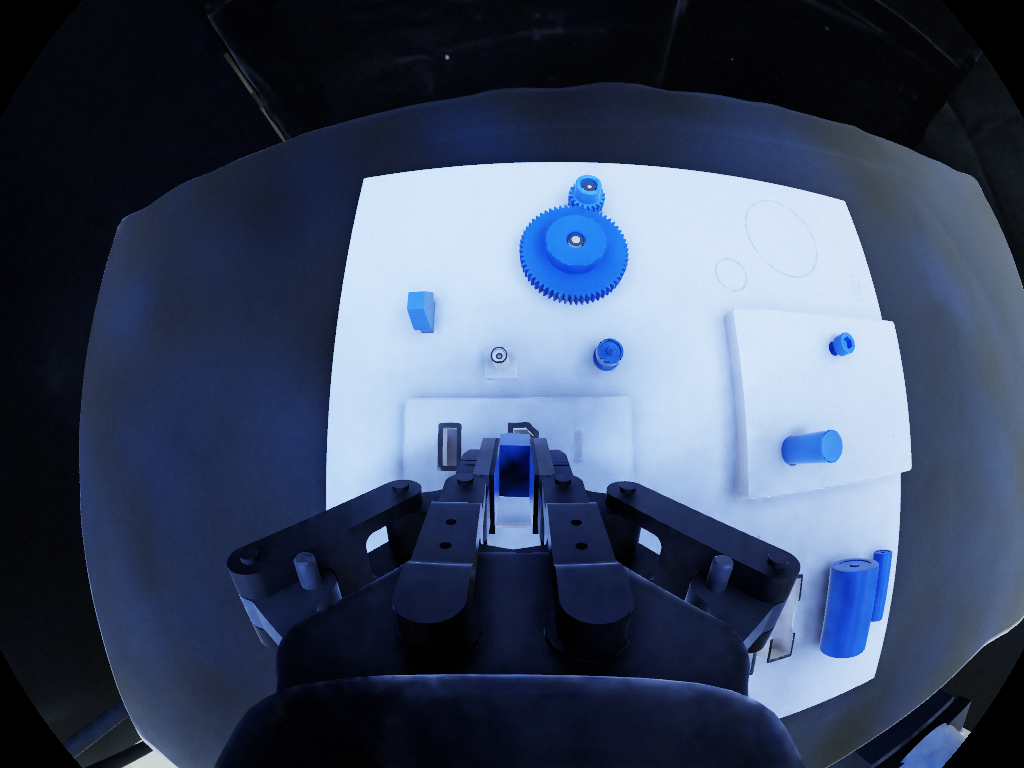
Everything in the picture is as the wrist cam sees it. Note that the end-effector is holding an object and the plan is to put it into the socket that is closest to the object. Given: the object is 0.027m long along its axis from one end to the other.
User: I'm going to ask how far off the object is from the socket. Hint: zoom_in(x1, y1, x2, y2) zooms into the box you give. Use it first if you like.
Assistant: zoom_in(460, 410, 560, 510)
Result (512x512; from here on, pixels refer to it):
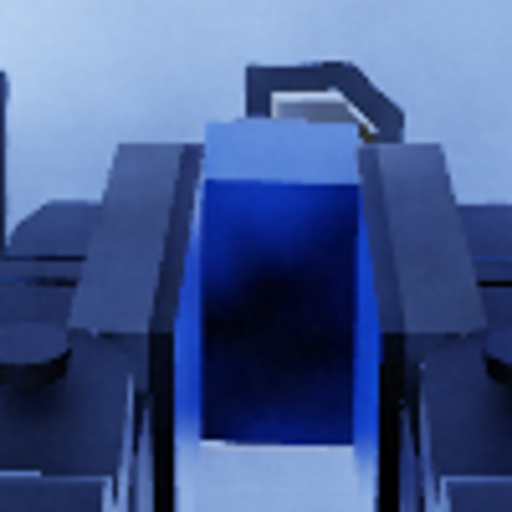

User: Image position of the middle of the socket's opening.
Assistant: (321, 186)

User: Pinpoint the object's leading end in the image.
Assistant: (277, 209)

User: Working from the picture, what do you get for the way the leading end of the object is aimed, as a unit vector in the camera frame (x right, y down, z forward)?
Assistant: [0.00, -0.13, 0.99]

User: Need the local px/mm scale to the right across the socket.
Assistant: 10.4

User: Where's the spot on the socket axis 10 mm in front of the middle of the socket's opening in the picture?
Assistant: (317, 182)

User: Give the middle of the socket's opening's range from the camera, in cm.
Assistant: 19.7 cm

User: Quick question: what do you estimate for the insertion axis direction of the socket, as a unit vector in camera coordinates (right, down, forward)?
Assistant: [0.06, 0.19, 0.98]

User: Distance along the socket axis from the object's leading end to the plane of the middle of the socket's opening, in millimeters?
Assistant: Can't tell exactly when looking along the axis: about 14 to 35 mm. A side view would help.

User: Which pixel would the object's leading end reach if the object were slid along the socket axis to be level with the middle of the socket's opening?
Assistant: (288, 214)

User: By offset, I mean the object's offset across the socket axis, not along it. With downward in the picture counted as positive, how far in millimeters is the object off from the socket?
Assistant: +2.7 mm

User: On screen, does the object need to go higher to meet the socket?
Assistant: Yes

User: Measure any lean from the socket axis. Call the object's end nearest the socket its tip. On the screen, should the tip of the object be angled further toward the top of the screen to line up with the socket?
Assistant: No

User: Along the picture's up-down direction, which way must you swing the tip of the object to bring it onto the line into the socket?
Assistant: Downward

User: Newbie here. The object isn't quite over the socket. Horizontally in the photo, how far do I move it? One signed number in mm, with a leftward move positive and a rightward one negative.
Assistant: -3.2 mm

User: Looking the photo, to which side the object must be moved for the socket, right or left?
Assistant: Right
